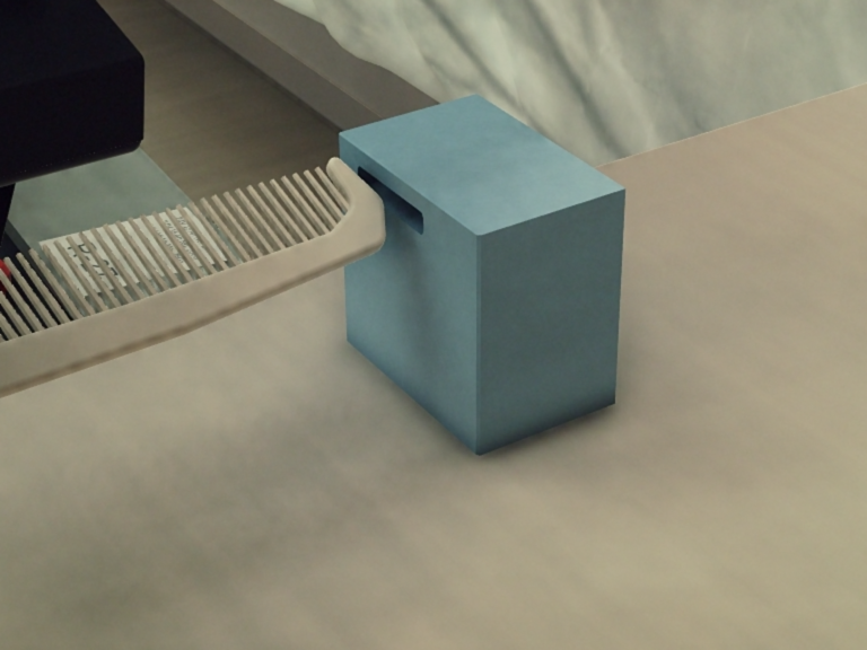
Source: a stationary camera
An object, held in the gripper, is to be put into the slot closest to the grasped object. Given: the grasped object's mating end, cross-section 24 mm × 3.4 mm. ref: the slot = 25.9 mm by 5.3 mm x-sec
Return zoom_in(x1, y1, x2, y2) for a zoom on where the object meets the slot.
zoom_in(0, 20, 490, 510)
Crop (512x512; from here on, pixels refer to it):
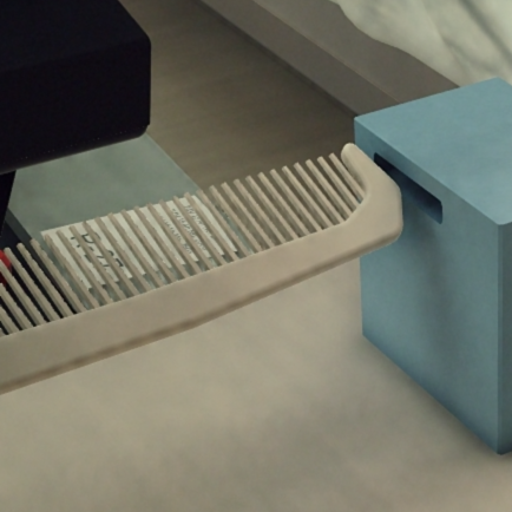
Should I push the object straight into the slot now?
No. Turn the object 32 deg anticlockwise, as seen from its back end. Then slide it straight in.
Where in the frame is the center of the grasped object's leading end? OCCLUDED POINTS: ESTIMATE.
(397, 188)
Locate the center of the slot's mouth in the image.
(407, 187)
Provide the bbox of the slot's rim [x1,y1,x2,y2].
[373, 150, 442, 226]
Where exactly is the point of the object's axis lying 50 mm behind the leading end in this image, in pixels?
(164, 260)
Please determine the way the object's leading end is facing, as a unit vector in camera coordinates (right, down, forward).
[0.84, -0.29, 0.45]
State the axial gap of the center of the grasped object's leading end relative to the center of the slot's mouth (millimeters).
2.3 mm
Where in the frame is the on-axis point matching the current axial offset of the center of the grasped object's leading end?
(397, 190)
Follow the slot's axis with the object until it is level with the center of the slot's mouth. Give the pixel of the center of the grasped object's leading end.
(407, 185)
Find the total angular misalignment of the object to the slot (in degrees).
0 deg
